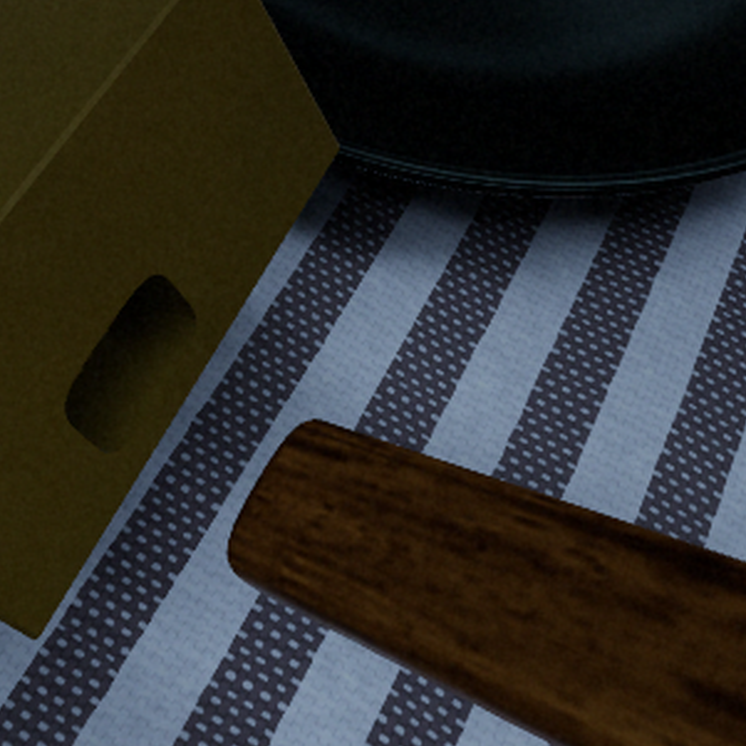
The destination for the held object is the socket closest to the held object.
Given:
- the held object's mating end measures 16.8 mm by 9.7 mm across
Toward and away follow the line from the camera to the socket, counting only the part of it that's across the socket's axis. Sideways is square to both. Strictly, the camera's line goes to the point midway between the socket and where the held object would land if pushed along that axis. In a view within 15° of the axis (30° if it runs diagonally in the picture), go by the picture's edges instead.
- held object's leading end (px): (273, 497)
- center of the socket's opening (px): (135, 362)
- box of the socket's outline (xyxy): [66, 275, 195, 451]
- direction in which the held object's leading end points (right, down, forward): [-0.66, -0.04, 0.75]
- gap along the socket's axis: 21.7 mm
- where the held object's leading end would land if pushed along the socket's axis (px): (126, 441)

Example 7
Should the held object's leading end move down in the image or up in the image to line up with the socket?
up

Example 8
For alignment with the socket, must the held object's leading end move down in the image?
no

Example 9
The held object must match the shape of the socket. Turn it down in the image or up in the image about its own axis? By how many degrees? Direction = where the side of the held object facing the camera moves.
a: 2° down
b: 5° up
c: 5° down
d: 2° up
d

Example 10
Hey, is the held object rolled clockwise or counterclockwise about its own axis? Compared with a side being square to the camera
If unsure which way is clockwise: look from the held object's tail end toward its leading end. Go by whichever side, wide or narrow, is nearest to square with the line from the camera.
clockwise

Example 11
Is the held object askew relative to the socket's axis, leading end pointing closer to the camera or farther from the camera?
farther
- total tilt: 14°
